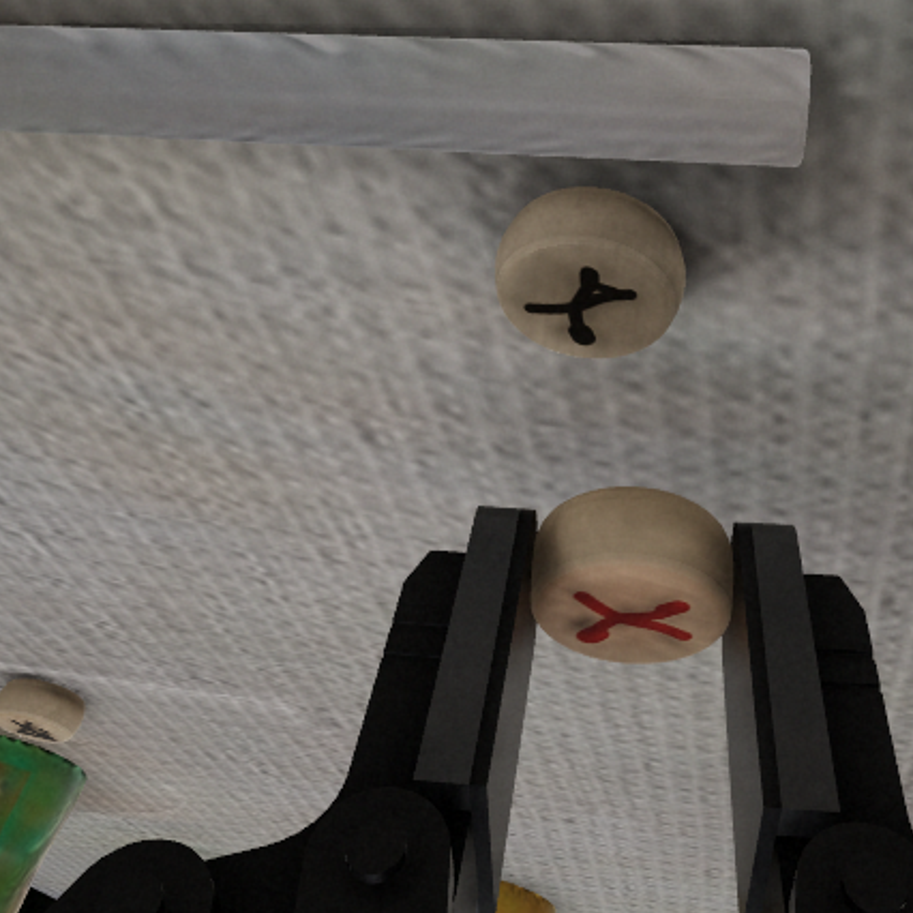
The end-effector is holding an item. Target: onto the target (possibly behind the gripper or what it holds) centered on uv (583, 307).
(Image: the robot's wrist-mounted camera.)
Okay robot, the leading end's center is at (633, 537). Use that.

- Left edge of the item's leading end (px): (538, 527)
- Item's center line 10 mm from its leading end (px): (630, 610)
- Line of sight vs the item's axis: 56°
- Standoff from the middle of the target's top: 24.3 mm
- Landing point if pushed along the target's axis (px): (651, 382)
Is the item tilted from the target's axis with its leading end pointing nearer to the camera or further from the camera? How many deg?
5° further
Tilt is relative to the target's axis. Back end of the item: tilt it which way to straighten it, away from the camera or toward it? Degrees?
Away from the camera, 5°
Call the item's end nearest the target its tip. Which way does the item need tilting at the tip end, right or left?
Right
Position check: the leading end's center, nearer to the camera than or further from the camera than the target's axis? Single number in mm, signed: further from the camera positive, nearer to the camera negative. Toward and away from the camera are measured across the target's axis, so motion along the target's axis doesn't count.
13.8
